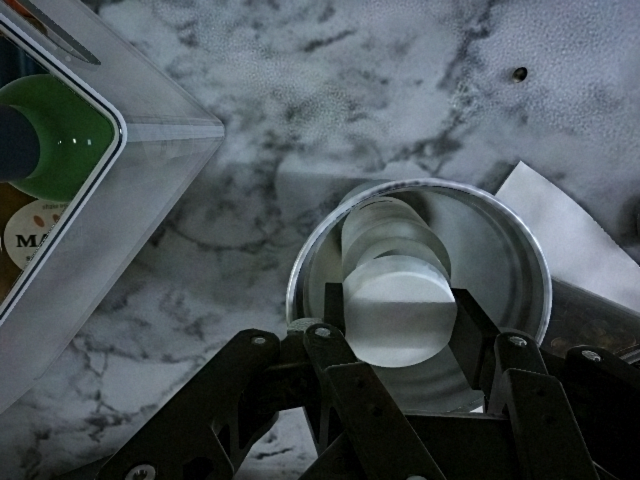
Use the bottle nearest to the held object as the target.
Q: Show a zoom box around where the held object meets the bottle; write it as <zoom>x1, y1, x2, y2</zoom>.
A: <zoom>350, 180, 540, 370</zoom>
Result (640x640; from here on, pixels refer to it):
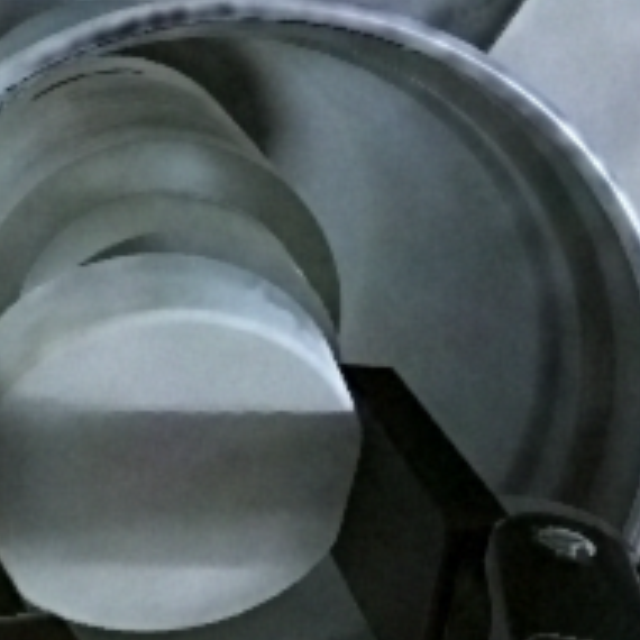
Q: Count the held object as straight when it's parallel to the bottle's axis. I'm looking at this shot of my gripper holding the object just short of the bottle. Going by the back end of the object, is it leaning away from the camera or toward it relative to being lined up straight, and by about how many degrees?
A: Away from the camera, 12°
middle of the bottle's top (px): x=178, y=382
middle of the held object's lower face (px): x=143, y=417
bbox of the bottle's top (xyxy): [16, 229, 343, 527]
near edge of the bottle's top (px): x=130, y=236
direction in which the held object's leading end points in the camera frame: [0.01, -0.46, 0.89]
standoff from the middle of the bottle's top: 0.0060 m
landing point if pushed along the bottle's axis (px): x=138, y=397
